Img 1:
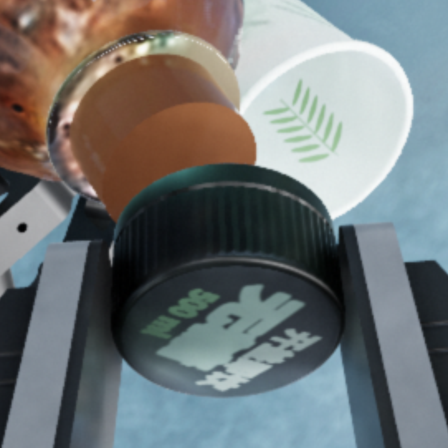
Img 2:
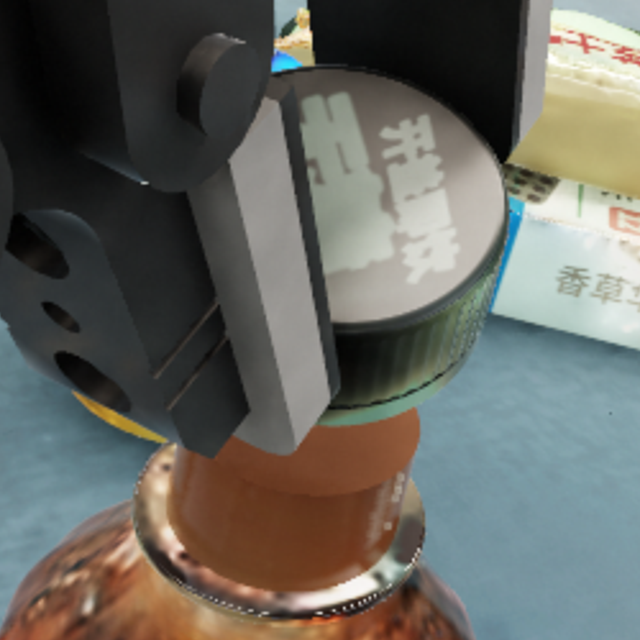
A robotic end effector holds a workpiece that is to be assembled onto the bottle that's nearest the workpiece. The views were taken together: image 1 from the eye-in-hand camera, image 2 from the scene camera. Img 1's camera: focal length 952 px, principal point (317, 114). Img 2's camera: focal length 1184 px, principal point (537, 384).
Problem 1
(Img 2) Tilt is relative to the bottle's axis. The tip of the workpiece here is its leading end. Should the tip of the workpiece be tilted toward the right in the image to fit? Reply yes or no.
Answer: no
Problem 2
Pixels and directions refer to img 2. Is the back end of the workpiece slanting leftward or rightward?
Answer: It slants leftward.
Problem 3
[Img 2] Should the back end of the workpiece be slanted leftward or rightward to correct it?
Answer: It should be slanted rightward.
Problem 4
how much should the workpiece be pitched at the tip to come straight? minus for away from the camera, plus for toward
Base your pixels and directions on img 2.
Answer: +22.3°
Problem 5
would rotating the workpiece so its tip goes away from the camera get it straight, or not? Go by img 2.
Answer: no
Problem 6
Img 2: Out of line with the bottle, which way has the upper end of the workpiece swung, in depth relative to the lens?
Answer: Toward the lens
